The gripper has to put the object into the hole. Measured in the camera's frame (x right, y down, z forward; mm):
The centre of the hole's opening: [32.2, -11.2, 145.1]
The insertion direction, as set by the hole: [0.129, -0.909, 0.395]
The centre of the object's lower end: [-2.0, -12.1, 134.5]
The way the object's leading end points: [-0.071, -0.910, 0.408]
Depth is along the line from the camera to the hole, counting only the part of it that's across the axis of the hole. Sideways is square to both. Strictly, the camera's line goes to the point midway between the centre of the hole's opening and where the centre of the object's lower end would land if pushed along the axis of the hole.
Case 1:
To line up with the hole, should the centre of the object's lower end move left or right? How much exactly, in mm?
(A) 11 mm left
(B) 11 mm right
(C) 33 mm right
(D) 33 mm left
C
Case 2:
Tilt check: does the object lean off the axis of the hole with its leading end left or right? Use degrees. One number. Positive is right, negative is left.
-11
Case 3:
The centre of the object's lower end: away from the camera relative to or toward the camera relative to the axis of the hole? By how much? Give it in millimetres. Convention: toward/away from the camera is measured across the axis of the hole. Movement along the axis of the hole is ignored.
toward, 12 mm
